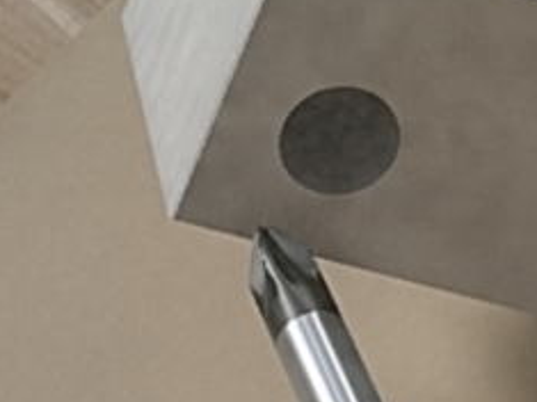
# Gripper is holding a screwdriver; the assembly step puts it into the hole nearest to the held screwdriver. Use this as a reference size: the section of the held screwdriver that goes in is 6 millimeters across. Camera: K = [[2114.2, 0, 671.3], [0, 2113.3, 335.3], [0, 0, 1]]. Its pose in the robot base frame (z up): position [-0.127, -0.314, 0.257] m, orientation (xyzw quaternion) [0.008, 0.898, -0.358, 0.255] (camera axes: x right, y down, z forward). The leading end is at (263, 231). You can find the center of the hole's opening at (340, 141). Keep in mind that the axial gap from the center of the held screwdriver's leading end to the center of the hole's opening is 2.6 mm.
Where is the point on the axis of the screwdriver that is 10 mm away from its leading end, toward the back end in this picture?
(297, 307)
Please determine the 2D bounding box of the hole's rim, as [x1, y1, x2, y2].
[279, 86, 399, 194]
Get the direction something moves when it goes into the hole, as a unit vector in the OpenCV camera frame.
[-0.30, -0.54, 0.79]
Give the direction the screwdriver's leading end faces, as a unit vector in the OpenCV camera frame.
[-0.40, -0.66, 0.63]
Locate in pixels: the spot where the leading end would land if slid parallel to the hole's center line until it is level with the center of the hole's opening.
(258, 216)
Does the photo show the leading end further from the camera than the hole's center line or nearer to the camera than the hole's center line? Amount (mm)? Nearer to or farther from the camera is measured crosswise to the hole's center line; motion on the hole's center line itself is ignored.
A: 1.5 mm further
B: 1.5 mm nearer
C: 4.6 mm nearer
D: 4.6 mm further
D
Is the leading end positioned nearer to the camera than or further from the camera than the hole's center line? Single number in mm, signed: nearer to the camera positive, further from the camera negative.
-4.6
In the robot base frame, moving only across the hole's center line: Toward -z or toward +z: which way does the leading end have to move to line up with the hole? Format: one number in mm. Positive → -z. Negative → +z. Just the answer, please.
-1.6
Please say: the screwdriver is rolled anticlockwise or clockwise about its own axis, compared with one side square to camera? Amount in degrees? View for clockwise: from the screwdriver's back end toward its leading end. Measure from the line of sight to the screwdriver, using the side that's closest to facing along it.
33 degrees clockwise
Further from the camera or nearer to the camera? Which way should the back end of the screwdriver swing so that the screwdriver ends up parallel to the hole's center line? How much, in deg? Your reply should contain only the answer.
12 degrees nearer
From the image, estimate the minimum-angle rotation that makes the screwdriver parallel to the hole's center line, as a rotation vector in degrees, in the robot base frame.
[11, 7, 0]
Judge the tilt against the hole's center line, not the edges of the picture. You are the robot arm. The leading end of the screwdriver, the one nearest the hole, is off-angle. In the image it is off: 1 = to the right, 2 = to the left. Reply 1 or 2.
2
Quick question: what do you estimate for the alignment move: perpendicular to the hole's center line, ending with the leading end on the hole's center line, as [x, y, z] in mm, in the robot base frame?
[-8.3, -5.0, 1.6]
